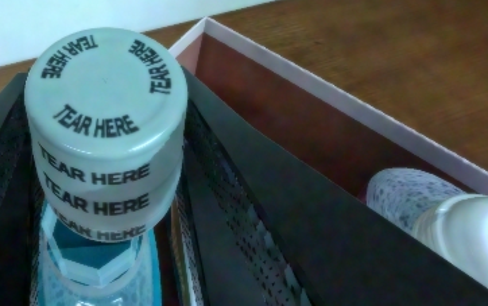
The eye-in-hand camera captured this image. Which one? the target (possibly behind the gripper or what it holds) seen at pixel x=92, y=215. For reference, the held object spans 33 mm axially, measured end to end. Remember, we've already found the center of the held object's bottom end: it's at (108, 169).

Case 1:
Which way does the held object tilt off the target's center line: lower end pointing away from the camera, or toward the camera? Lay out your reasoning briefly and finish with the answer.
If it were straight, the held object would be seen about 24° from end-on
It's seen about 28° from end-on
Its rear end leans 28 - 24 = 4° away from the camera, so its lower end points toward the camera
So: Toward

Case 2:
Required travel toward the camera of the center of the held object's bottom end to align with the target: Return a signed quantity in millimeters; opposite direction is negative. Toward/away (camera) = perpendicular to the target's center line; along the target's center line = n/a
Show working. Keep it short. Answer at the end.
Lower end at (108, 169), target at (92, 215)
Gap along the axis ≈ 18.4 mm
Pushed straight on, it lands at (110, 200)
Its miss has a component of 13.7 px away from the camera
Scale that way ≈ 4.09 px/mm
Offset = 13.7 / 4.09 = 3.3 mm
So: +3.3

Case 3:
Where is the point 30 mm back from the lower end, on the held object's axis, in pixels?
(105, 87)

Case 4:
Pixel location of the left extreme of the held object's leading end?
(42, 174)

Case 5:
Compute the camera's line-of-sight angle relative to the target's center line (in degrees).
19°

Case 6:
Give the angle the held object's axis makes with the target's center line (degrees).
4°
